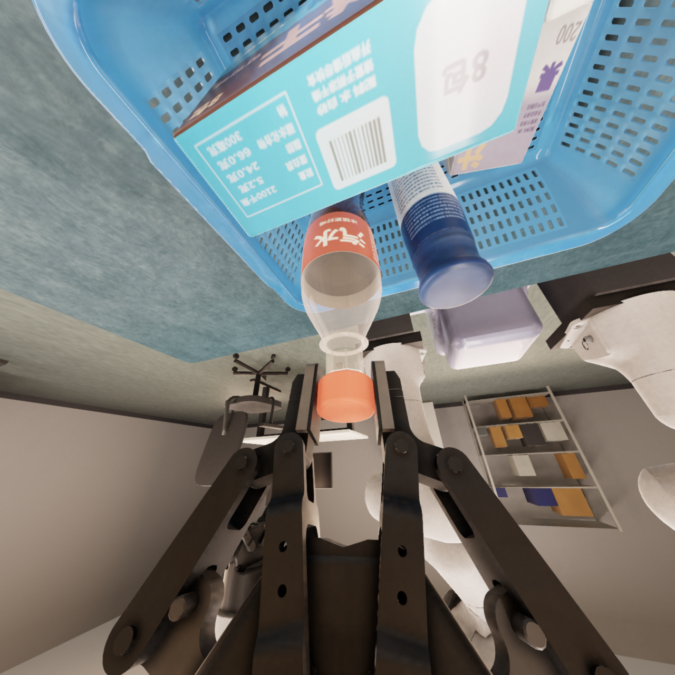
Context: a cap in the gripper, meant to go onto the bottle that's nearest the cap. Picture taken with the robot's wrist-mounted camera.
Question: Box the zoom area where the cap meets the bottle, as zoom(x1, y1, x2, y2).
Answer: zoom(280, 330, 400, 450)
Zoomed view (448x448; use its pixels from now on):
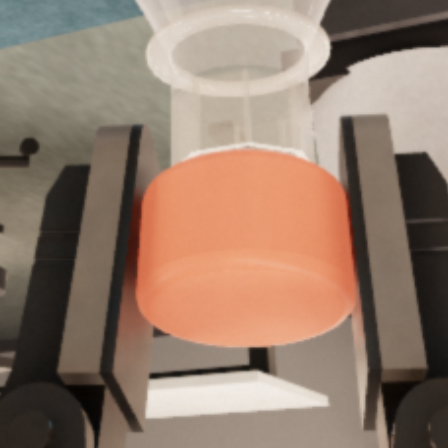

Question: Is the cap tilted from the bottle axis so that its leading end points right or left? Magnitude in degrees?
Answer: right, 1°

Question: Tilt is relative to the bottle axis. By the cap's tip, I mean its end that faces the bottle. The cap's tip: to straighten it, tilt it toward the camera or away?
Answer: Toward, by 11°.

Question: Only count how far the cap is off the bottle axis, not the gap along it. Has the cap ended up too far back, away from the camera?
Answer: No

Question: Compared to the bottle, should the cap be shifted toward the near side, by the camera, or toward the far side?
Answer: Toward the far side, 15 mm.

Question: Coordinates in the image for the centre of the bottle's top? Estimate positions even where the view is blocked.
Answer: (244, 169)

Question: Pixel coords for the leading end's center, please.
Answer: (244, 198)

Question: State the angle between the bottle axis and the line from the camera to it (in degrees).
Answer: 70°

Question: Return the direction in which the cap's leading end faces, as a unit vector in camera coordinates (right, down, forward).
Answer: [0.00, -0.76, 0.65]

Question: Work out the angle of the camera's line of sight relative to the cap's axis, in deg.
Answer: 61°

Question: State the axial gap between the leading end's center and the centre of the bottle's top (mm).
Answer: 10 mm

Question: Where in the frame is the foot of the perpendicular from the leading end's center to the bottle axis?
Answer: (247, 228)

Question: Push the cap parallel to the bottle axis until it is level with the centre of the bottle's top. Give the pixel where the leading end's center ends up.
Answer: (241, 135)

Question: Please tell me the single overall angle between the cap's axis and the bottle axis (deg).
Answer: 11°
